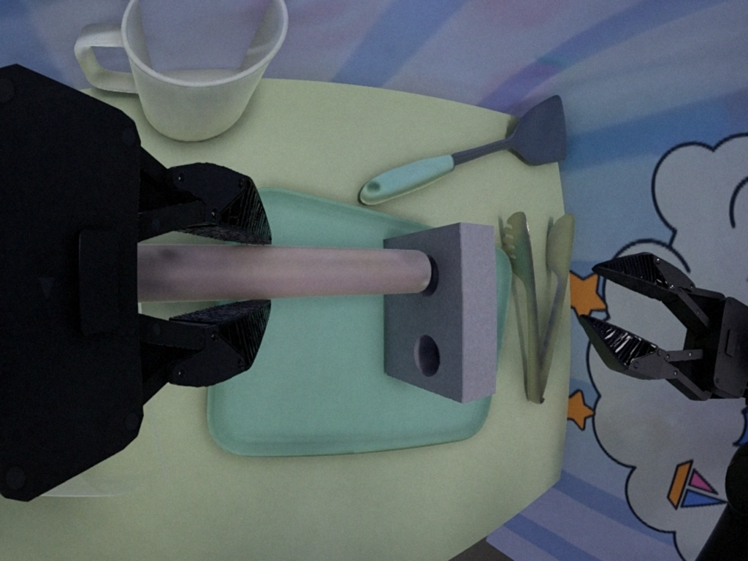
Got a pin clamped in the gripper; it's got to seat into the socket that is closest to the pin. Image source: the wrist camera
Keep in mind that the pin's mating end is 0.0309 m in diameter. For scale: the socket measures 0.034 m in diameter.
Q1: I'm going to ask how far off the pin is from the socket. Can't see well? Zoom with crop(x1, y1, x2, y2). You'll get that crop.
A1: crop(250, 150, 510, 410)
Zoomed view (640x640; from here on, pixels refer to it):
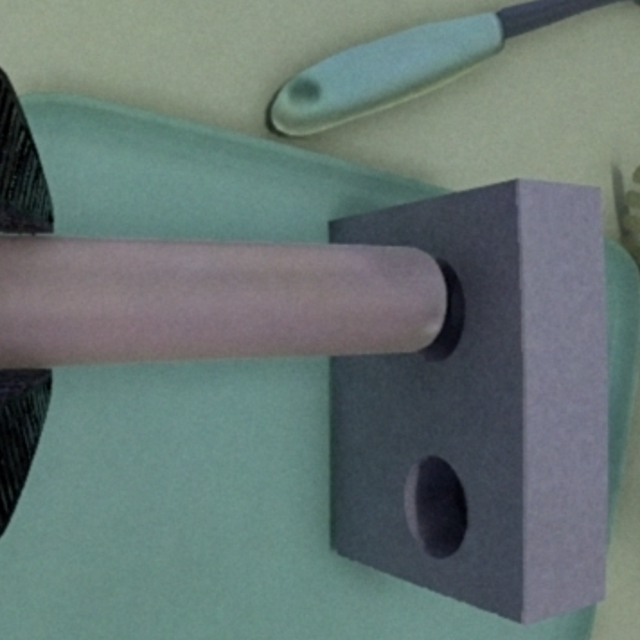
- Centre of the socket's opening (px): (430, 309)
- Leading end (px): (415, 299)
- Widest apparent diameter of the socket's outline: 108 px
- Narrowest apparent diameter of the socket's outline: 66 px
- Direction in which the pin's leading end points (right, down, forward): [0.84, -0.02, 0.54]
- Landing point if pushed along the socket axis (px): (452, 299)

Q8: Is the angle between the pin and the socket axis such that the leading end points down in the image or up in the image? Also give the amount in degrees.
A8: 0 degrees

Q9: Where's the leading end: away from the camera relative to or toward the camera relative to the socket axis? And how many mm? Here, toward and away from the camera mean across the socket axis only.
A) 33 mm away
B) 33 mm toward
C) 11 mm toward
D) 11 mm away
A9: C

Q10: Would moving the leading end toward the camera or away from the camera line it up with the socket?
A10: Away

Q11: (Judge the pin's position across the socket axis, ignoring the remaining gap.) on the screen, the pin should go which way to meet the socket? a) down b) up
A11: a

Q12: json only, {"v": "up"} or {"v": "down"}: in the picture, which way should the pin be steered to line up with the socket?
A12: {"v": "down"}

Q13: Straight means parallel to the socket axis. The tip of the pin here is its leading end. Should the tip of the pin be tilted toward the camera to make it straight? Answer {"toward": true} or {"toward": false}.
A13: {"toward": true}
